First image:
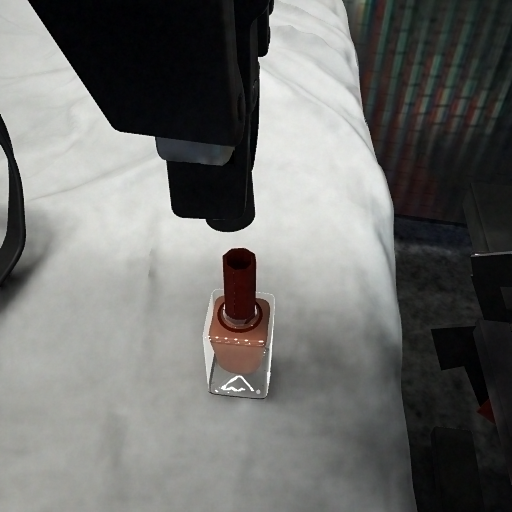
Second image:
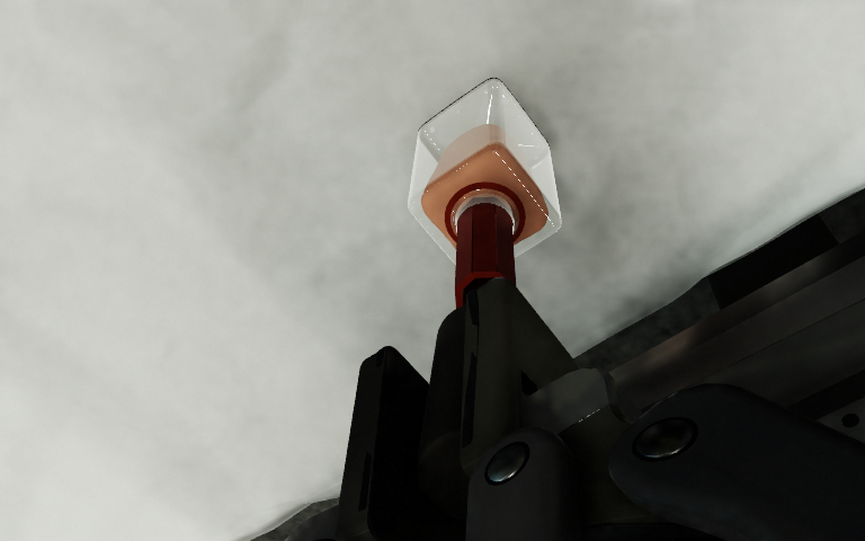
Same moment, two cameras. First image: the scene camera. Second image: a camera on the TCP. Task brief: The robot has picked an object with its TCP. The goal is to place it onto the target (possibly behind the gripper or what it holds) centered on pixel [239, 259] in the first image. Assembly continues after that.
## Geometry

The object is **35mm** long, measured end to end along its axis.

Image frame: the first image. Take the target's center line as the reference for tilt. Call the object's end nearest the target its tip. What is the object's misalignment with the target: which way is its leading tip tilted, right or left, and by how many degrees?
Right, 5 degrees

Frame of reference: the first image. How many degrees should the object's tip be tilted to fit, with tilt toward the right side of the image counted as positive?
-5°

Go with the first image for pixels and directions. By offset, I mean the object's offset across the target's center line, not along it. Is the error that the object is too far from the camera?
Yes

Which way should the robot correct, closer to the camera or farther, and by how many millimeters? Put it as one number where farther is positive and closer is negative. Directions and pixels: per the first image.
-2 mm
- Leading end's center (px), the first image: (230, 215)
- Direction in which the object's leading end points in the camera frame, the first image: [0.06, 0.70, 0.72]
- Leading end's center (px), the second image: (484, 342)
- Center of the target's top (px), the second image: (485, 297)
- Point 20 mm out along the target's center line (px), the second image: (486, 361)
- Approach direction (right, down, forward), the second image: [0.05, -0.53, 0.85]
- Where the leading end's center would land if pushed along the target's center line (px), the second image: (484, 282)
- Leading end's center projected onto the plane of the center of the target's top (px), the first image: (231, 255)

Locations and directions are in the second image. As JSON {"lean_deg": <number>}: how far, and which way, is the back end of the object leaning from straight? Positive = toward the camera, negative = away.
{"lean_deg": 4}

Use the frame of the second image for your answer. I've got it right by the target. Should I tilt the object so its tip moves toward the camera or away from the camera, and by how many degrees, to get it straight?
Tip toward the camera, 4°
